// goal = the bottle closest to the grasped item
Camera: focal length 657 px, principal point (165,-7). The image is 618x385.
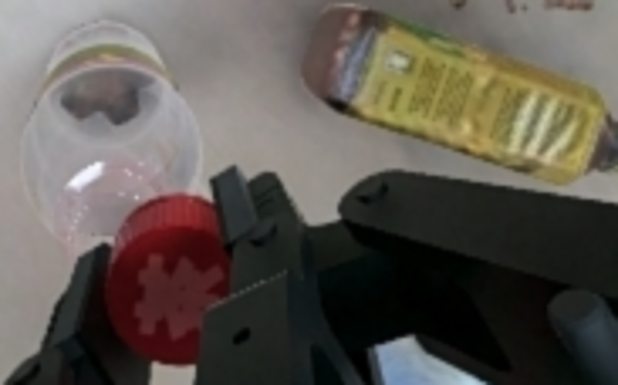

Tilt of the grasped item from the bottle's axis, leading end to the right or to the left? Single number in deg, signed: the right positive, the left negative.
7

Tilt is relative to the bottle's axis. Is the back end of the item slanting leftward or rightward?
It slants leftward.

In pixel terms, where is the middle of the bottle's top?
(120,245)

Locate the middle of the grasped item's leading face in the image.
(179,259)

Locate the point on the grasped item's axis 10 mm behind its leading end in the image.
(179,283)

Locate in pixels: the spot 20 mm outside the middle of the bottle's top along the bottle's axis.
(123,289)

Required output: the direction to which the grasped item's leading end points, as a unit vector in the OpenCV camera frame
[0.02, -0.07, 1.00]

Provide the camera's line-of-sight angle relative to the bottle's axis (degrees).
25

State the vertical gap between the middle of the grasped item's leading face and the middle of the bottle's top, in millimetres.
14

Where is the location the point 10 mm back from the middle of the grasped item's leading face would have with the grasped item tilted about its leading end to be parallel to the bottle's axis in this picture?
(185,282)

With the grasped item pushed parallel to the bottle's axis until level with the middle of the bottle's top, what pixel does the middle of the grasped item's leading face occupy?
(171,231)
